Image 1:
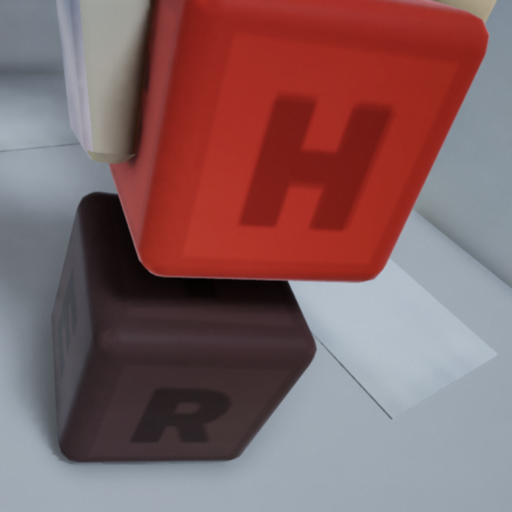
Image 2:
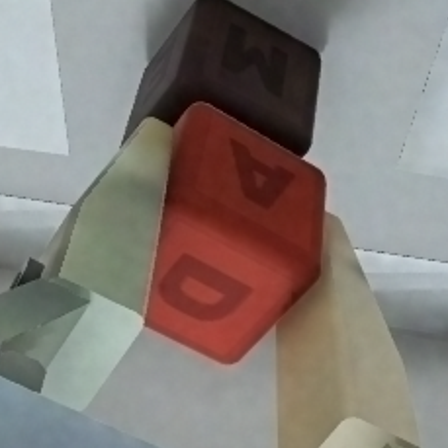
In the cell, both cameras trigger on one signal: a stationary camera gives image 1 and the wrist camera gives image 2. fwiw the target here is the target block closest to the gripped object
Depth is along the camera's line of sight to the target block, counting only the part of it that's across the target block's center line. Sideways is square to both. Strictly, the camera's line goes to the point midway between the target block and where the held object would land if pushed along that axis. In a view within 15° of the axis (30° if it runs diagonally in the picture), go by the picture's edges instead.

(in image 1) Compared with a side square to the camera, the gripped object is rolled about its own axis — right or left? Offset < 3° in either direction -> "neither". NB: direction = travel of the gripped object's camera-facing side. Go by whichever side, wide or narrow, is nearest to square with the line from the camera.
right
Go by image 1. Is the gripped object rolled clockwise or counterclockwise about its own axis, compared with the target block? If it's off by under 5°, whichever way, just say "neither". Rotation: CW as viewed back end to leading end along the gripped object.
neither
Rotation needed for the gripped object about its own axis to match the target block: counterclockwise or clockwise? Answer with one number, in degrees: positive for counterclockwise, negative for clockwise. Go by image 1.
1
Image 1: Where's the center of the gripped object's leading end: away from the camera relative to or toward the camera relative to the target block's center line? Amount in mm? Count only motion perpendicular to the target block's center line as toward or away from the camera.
away, 3.2 mm
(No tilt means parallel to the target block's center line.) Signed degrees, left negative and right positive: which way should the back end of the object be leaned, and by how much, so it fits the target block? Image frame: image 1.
+9°
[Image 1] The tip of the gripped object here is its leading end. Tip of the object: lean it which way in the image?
Left
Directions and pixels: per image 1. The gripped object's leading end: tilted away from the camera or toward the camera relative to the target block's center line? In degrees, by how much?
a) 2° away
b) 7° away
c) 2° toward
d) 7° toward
d
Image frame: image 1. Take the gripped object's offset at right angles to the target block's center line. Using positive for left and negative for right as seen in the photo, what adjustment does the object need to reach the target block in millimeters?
+2.2 mm
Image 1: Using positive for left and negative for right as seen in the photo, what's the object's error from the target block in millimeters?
-2.2 mm
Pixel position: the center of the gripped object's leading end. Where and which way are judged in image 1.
(228, 224)
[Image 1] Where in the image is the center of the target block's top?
(195, 259)
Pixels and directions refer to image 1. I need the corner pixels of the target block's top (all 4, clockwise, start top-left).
(85, 185), (258, 207), (323, 346), (106, 335)
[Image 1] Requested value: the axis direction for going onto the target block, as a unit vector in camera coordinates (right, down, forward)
[-0.26, 0.70, 0.66]
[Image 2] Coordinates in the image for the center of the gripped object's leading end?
(224, 182)
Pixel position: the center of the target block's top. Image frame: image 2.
(211, 159)
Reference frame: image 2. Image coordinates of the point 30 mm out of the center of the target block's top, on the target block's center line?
(187, 266)
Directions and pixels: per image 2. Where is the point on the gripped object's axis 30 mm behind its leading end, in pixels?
(205, 276)
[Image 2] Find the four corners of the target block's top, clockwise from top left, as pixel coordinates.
(181, 84), (310, 151), (236, 223), (115, 166)
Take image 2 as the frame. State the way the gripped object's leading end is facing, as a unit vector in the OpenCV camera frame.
[0.05, -0.58, 0.82]
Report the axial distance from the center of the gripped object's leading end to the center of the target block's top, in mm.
6.3 mm
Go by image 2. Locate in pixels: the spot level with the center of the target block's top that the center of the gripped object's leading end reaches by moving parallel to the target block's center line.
(228, 161)
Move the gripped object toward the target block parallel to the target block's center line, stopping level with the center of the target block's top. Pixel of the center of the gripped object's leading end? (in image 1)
(213, 254)
